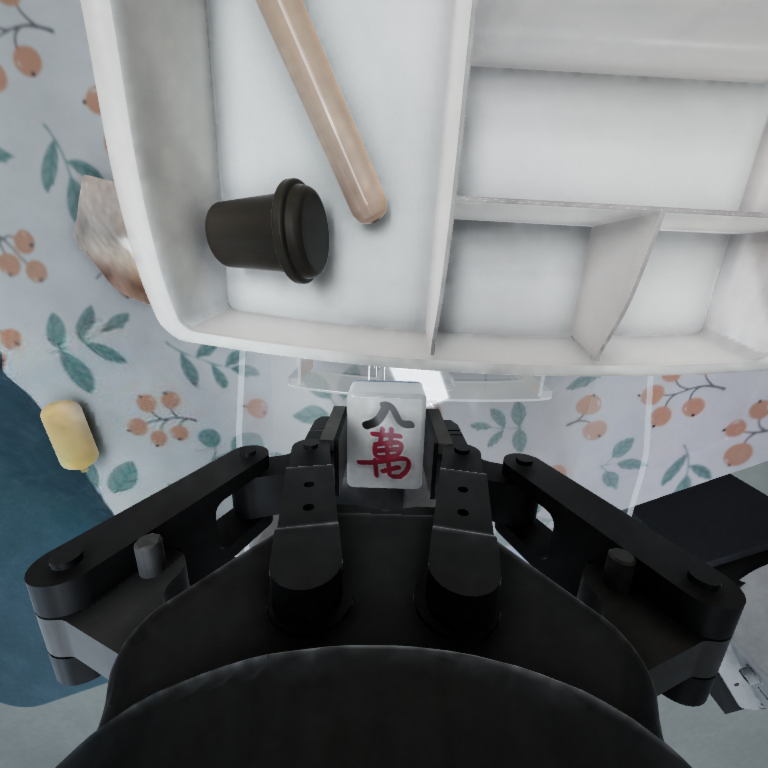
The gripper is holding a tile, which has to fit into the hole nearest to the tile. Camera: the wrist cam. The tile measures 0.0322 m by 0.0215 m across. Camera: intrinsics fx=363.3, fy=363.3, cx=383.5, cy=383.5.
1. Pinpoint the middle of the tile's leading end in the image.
x=384, y=476

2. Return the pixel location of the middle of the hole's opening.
x=367, y=492

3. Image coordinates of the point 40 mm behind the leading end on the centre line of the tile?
x=386, y=393

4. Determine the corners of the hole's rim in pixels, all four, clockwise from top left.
x=333, y=477, x=404, y=479, x=407, y=510, x=325, y=507

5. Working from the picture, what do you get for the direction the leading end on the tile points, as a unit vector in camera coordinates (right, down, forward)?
[-0.02, 0.96, 0.27]

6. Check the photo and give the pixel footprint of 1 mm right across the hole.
2.2

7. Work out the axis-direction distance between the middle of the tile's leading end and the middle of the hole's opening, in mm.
7.6 mm

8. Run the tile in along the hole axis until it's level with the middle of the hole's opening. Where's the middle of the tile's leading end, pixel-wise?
x=384, y=491

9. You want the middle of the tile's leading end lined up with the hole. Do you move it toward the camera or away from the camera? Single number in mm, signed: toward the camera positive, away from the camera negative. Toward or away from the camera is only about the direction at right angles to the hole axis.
1.7

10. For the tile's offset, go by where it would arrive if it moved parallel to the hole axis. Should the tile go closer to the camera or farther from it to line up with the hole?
Closer

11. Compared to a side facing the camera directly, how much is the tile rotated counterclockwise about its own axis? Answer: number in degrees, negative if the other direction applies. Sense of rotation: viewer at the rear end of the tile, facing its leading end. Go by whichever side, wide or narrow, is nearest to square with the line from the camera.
0

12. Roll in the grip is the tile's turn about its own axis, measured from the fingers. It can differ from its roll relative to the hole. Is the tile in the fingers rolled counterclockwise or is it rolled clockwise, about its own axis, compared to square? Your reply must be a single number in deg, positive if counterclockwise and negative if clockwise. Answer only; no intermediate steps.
0

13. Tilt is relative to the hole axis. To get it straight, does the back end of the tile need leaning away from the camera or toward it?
Toward the camera

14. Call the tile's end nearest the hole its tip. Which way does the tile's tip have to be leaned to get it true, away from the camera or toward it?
Away

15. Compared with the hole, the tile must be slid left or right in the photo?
Left
